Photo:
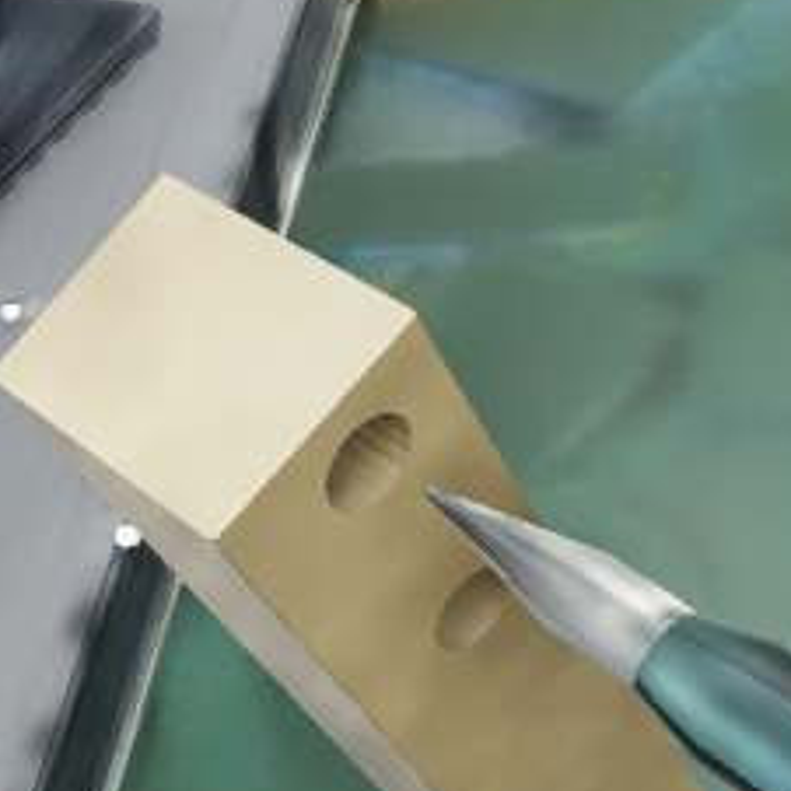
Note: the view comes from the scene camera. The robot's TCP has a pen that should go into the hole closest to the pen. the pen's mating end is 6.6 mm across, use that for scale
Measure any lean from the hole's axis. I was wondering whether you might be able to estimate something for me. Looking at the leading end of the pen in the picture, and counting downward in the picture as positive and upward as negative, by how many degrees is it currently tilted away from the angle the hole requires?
-1.5°
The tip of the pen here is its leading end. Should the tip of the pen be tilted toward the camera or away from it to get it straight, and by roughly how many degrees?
Away from the camera, 4.8°
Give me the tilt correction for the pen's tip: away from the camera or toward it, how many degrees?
Away from the camera, 4.8°
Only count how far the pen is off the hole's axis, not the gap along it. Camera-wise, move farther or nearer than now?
Nearer
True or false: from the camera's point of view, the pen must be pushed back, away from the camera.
False
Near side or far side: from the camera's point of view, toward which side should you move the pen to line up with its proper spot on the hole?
Near side
